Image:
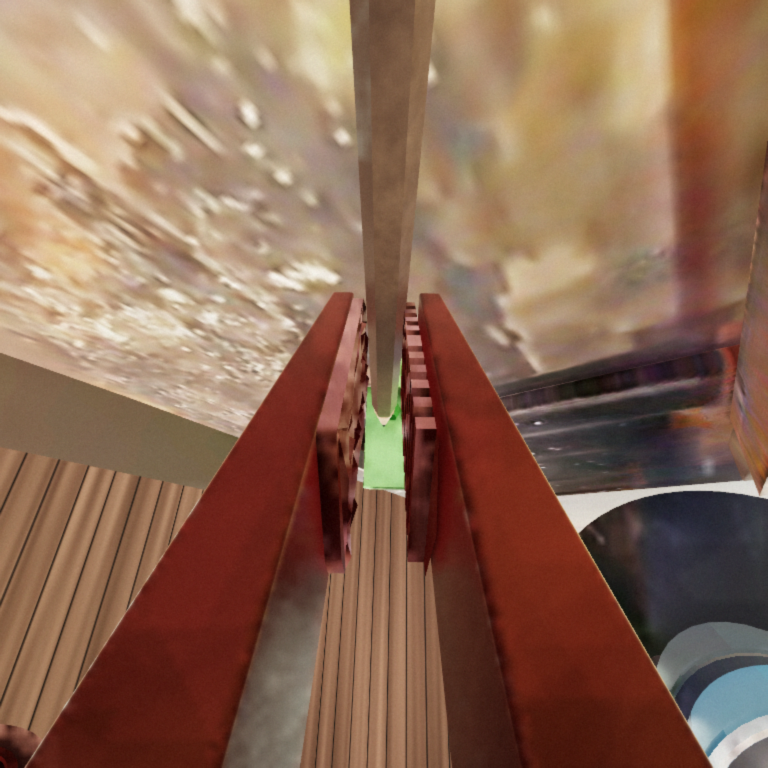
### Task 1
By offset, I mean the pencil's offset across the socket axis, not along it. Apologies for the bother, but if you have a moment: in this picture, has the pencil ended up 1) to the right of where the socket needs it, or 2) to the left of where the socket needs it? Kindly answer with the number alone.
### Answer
2
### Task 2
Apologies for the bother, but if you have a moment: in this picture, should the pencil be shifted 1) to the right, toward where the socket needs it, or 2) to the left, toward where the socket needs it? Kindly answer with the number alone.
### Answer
1
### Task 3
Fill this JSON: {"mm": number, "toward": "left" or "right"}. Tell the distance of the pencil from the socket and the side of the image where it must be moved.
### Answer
{"mm": 1.8, "toward": "right"}
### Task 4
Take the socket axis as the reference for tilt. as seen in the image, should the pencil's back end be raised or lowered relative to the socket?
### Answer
it should be lowered.
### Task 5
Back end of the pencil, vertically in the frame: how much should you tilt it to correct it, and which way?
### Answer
9°, down
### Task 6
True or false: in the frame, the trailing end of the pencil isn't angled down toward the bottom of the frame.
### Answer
True
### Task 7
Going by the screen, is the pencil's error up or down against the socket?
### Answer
The error is down on the screen.
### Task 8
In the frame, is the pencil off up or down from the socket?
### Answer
down
